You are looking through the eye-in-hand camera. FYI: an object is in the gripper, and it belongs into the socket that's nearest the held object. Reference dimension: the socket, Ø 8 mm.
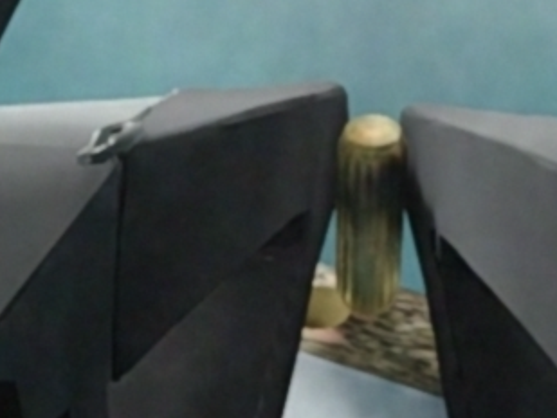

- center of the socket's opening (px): (317, 307)
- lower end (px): (367, 299)
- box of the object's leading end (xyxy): [337, 278, 396, 321]
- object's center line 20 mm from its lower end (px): (371, 164)
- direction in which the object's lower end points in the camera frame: [-0.02, 0.89, 0.46]
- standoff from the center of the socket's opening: 1.5 mm
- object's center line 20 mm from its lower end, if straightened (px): (369, 155)
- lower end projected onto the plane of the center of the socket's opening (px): (366, 309)
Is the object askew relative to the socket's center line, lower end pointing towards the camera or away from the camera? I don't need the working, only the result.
away
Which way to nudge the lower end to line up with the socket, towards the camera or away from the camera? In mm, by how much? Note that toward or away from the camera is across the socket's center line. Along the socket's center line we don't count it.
away, 0.3 mm
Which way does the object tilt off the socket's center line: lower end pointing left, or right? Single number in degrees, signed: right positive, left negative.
-1
